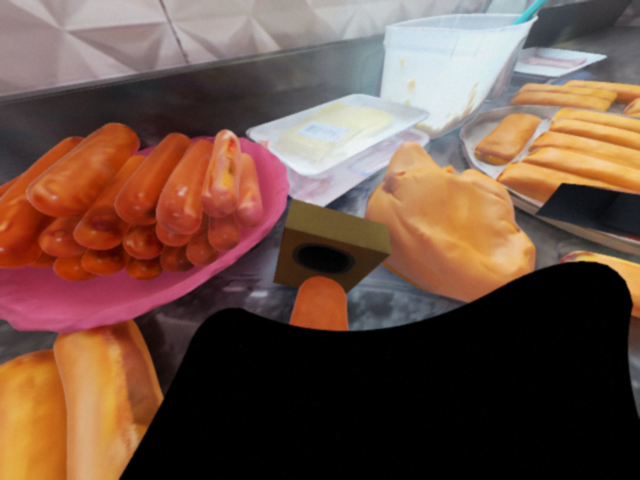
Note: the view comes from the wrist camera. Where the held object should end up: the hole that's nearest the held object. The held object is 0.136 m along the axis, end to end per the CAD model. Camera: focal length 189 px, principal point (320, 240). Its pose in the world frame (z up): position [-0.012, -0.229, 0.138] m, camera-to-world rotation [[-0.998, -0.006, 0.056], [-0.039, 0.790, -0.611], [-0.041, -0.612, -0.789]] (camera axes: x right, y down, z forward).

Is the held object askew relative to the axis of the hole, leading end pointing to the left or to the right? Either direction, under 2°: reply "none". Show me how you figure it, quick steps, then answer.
Leading end at (322, 279)
20 mm back along its center line: (319, 316)
If it were straight, that would be at (318, 317)
The difference has a component of 0.5 px to the right
At about 2.09 px/mm, that's 0.5 / 2.09 = 0.2 mm
Its rear end leans asin(0.2 / 20) = 1° that way, so its leading end points to the left
Answer: none
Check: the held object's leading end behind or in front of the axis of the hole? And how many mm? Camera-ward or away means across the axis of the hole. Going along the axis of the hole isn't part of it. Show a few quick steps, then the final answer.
Leading end at (322, 279), hole at (323, 260)
Gap along the axis ≈ 7.6 mm
Pushed straight in, it lands at (323, 266)
Its miss has a component of 6.5 px away from the viewer
Scale that way ≈ 0.92 px/mm
Offset = 6.5 / 0.92 = 7.1 mm
Answer: 7.1 mm behind
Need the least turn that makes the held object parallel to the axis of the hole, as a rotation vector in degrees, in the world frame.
[-1, 0, -1]
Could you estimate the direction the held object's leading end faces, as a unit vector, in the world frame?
[-0.05, -1.00, -0.01]
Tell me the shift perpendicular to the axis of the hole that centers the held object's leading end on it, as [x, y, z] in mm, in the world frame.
[0.2, 0.0, 7.1]
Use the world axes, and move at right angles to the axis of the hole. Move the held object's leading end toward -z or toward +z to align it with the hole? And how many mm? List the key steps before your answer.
Move to the right ≈ -0.7 mm, along [-1.00, 0.06, -0.08]
Move away from the viewer ≈ -7.0 mm, along [0.08, 0.00, -1.00]
z: -0.7 × -0.08 + -7.0 × -1.0 = 7.1 mm
Answer: 7.1 mm +z
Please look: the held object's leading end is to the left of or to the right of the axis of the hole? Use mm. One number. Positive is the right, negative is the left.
0.7
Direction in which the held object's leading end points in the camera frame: [0.09, -0.78, 0.62]
